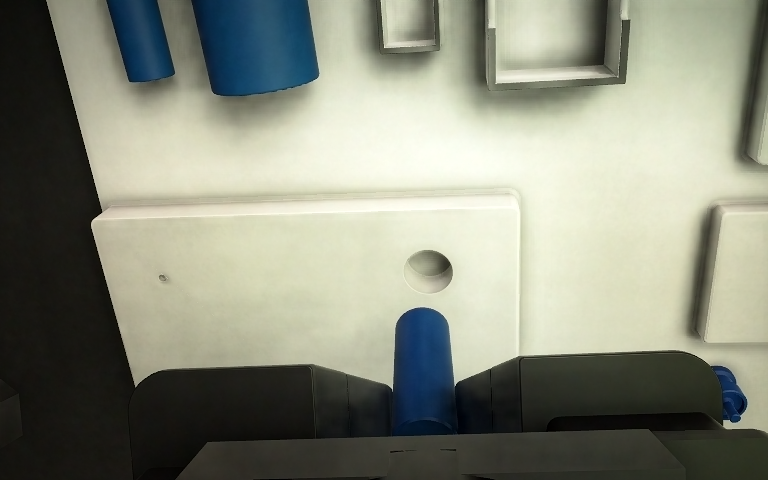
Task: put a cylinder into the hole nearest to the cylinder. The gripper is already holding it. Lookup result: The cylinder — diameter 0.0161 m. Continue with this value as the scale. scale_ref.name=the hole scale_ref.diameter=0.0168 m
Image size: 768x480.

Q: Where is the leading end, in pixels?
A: [422, 329]
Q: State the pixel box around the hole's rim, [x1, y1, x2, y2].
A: [403, 250, 452, 294]
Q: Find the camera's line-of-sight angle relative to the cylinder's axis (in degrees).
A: 33
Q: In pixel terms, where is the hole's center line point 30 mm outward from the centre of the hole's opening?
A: [423, 317]
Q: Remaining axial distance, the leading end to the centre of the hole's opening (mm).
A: 33.4 mm
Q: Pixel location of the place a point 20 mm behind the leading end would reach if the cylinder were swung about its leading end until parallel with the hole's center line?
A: [418, 368]
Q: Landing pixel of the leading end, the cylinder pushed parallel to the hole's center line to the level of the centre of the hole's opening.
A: [427, 277]
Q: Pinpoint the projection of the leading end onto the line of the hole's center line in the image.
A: [423, 323]
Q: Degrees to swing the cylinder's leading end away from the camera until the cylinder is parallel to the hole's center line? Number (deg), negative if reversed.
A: +1
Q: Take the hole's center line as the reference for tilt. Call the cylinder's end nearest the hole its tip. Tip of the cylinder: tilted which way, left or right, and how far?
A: 4° to the left
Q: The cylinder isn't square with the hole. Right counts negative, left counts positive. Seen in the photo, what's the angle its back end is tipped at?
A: -4°
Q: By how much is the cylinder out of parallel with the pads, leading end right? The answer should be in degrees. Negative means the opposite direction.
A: 0
